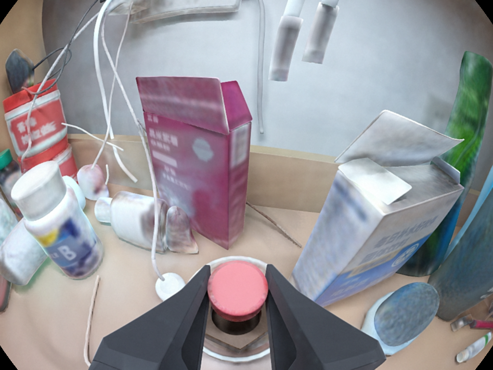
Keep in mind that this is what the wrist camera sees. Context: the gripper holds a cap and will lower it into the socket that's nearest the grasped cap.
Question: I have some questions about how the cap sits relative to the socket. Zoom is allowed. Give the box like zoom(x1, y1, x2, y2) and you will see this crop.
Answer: zoom(190, 270, 290, 370)
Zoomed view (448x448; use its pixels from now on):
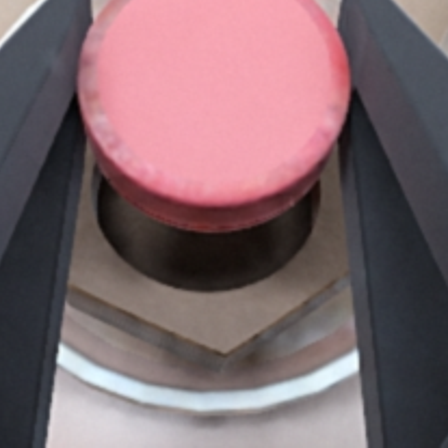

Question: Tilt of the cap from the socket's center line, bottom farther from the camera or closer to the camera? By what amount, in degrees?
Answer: Farther, 5.7 degrees

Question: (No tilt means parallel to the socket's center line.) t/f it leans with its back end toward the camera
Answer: true

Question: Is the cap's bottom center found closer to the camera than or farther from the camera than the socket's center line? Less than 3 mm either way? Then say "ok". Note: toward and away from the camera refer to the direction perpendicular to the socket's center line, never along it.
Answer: ok

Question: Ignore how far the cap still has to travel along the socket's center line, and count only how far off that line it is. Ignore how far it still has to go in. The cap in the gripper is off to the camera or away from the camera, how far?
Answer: Away from the camera, 1.6 mm.
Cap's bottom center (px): (211, 114)
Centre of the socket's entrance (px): (206, 186)
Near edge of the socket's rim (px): (198, 292)
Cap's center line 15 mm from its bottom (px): (214, 80)
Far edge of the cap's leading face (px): (219, 5)
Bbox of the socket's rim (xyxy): [90, 87, 320, 292]
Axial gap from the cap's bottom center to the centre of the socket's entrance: 27.7 mm
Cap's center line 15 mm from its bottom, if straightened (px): (214, 68)
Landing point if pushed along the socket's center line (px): (206, 177)
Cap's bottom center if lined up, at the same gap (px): (210, 125)
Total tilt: 5.7 degrees
